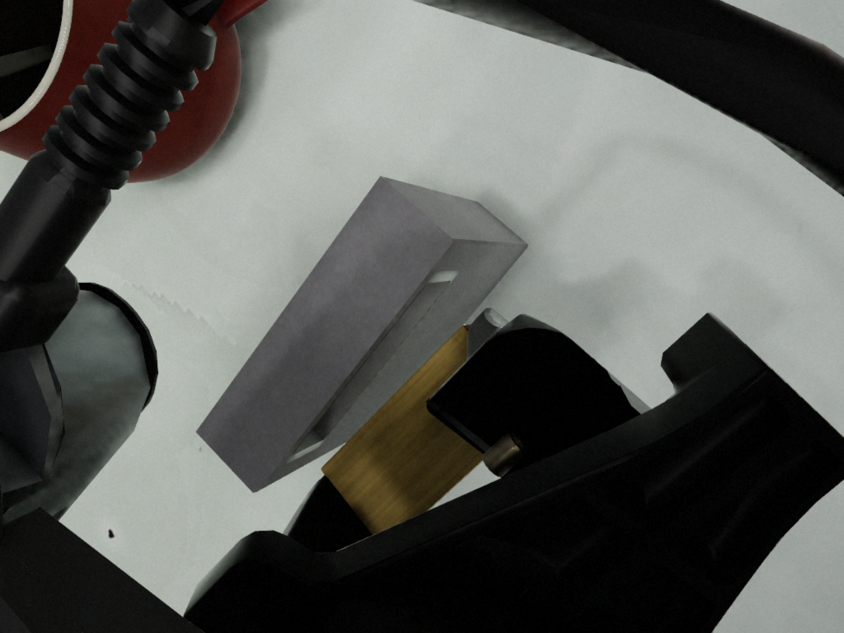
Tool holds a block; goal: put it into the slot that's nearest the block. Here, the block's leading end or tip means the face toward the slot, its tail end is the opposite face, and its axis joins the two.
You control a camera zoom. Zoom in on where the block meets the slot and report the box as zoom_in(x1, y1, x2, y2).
zoom_in(220, 210, 570, 560)
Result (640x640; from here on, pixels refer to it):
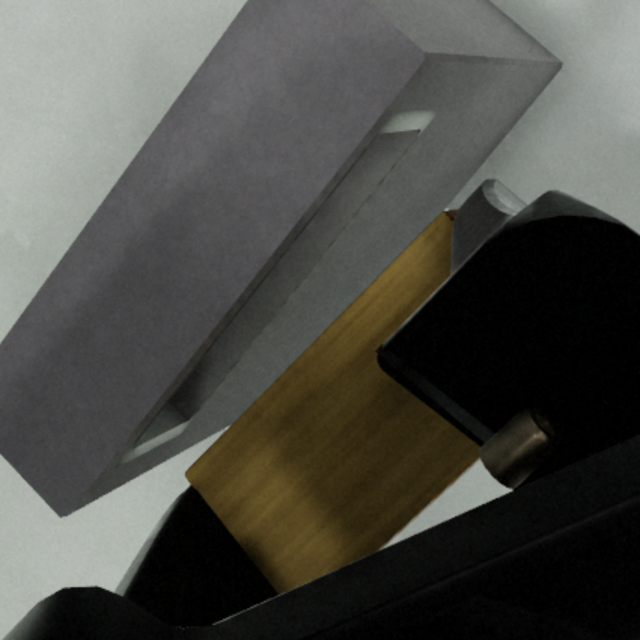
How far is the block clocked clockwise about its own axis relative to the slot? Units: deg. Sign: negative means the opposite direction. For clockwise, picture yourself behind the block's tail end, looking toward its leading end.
0
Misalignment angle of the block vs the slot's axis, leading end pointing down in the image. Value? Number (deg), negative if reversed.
-5
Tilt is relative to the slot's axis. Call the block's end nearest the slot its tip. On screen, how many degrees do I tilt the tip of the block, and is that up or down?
5°, down
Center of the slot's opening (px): x=276, y=289
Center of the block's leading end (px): x=326, y=340
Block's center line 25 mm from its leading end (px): x=438, y=471
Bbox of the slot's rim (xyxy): [130, 128, 422, 450]
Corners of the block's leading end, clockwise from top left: x=442, y=209, x=474, y=203, x=227, y=451, x=180, y=474
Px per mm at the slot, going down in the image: 6.8
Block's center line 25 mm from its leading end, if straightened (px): x=450, y=459
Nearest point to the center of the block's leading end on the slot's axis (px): x=325, y=337
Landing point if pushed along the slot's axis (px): x=277, y=293
